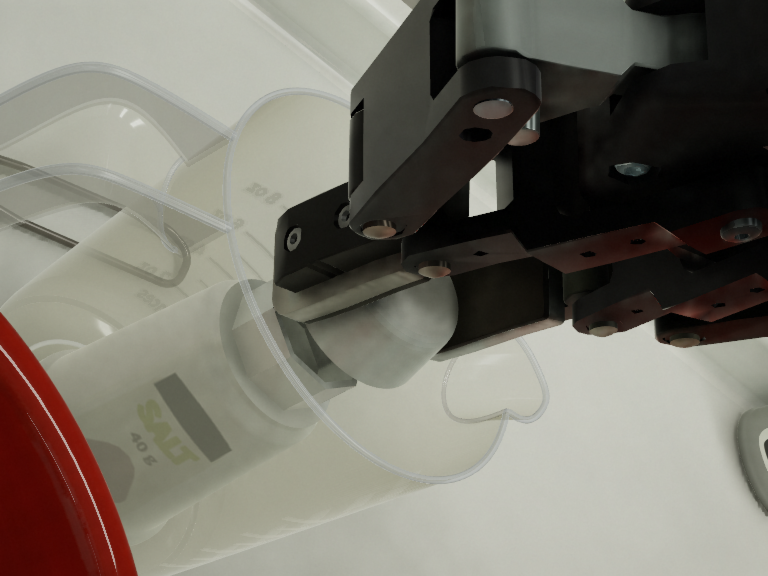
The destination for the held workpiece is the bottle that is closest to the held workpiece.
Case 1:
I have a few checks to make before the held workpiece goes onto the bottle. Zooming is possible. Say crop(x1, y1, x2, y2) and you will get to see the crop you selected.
crop(210, 210, 460, 460)
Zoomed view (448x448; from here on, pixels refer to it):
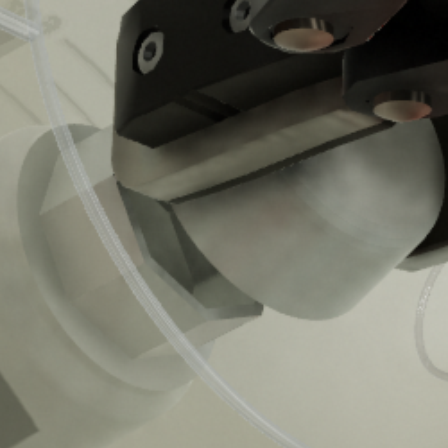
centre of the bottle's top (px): [197, 214]
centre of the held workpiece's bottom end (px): [265, 191]
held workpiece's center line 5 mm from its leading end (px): [294, 168]
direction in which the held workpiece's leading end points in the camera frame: [-0.66, 0.50, 0.56]
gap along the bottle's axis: 6.2 mm
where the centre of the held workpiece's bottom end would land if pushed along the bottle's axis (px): [224, 213]
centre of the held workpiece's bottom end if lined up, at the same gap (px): [239, 192]
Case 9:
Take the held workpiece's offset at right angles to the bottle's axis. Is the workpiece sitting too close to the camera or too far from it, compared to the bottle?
Too far
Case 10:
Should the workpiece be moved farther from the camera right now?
No
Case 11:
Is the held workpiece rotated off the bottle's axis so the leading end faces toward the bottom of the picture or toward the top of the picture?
down
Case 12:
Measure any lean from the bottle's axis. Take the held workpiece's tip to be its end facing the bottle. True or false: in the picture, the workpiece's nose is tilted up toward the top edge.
False
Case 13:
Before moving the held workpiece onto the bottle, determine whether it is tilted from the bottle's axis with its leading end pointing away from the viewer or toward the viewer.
away
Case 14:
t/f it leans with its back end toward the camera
true
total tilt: 8°
